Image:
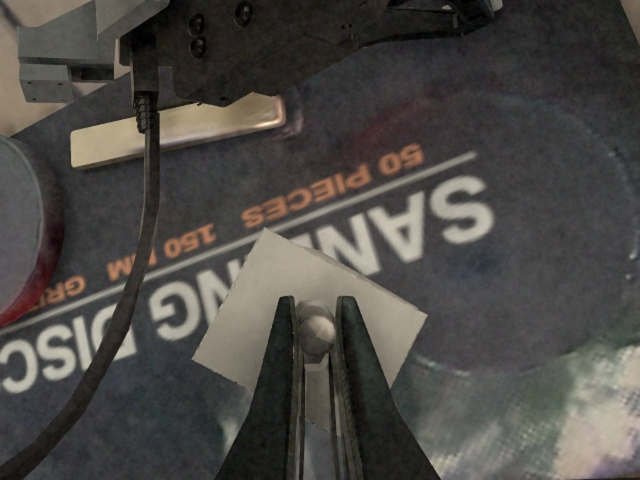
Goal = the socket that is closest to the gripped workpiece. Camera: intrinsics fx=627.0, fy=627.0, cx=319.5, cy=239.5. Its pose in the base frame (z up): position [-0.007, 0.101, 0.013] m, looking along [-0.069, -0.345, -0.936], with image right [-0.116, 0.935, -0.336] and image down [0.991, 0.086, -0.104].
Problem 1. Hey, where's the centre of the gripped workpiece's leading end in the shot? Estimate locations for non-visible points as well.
[311, 319]

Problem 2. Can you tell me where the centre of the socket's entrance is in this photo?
[305, 342]

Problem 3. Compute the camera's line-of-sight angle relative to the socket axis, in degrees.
6 degrees

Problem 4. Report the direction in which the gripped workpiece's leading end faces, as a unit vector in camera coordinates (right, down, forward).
[-0.07, -0.03, 1.00]

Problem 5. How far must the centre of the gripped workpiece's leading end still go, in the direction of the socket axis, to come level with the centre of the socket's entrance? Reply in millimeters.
Can't tell exactly from nearly end-on: roughly 3 to 21 mm. A side view would help.

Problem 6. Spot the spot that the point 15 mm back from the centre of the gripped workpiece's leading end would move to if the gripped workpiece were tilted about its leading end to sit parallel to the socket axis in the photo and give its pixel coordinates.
[314, 323]

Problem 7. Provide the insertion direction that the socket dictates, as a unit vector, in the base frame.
[0.00, -0.40, -0.92]

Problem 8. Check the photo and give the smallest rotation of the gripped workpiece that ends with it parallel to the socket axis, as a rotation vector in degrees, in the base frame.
[1, -5, 2]

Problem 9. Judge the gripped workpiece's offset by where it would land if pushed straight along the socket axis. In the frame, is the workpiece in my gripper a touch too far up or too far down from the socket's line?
up

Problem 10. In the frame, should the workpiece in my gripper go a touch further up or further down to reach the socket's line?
down

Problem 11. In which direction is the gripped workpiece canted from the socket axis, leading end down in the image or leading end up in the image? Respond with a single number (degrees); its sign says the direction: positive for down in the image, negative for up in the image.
-5

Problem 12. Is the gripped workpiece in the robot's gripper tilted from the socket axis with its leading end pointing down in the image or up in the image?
up

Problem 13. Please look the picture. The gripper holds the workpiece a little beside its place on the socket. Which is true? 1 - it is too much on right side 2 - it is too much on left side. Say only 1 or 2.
1

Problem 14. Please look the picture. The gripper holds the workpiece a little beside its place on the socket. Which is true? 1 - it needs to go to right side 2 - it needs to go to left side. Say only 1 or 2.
2
